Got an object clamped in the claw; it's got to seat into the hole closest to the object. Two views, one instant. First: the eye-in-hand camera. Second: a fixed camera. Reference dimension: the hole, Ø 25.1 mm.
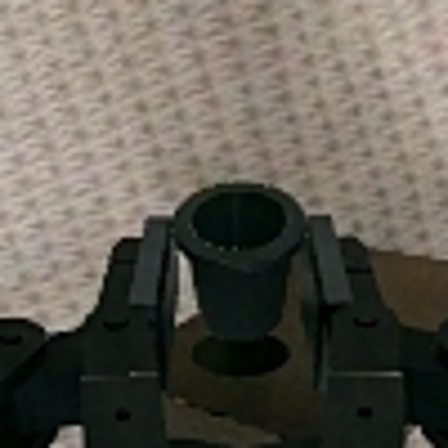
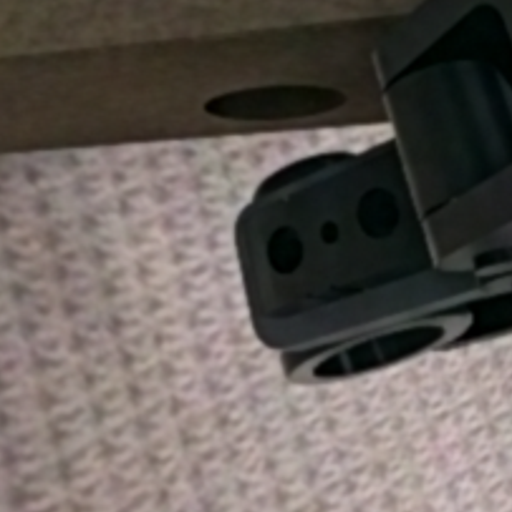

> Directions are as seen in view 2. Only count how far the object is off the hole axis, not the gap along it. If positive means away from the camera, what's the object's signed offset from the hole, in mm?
-4 mm
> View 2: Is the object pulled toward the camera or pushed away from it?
pulled
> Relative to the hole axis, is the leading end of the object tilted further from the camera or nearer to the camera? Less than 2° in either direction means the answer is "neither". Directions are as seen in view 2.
further
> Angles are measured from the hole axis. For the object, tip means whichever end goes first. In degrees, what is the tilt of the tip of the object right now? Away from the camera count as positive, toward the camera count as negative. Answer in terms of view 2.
+12.0°
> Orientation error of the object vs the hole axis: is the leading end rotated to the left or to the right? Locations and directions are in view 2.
left
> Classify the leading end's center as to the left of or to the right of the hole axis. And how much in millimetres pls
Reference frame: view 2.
right, 4 mm
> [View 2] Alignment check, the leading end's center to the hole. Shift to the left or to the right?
left
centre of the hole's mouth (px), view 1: (240, 352)
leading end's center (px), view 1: (241, 314)
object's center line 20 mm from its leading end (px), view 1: (239, 253)
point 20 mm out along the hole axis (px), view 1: (240, 283)
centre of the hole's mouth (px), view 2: (274, 104)
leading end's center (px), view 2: (306, 177)
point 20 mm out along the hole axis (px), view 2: (283, 216)
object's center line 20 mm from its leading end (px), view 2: (352, 288)
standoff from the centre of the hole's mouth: 14 mm
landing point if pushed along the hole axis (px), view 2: (299, 97)
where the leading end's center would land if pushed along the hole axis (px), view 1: (241, 363)
